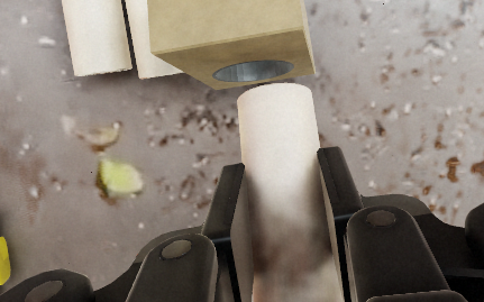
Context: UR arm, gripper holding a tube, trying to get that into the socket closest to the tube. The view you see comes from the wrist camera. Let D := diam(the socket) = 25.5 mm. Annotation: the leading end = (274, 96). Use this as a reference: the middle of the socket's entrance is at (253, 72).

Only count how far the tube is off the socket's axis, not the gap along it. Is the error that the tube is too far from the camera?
No
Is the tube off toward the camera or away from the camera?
toward the camera
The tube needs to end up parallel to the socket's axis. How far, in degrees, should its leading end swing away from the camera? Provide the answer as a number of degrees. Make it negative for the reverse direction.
-9.4
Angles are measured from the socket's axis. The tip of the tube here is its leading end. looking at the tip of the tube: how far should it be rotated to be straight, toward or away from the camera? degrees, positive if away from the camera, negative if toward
-9.4°
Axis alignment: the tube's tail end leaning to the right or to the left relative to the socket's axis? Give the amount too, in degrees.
left, 1.0 degrees
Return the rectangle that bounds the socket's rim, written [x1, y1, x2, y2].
[216, 61, 290, 81]
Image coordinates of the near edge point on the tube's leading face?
(273, 82)
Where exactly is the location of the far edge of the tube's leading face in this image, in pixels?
(275, 107)
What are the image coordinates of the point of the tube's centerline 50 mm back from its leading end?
(296, 283)
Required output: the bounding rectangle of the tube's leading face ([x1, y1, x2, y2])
[237, 82, 311, 108]
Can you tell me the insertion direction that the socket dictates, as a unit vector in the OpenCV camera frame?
[-0.14, -0.97, 0.22]
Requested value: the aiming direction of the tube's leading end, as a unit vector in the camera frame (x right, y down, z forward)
[-0.14, -0.92, 0.37]
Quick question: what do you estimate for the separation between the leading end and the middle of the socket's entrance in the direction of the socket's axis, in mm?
12.4 mm
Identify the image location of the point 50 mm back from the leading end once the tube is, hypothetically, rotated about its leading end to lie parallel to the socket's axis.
(298, 276)
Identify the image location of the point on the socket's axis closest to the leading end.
(258, 107)
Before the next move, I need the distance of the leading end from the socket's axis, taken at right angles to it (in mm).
17.1 mm
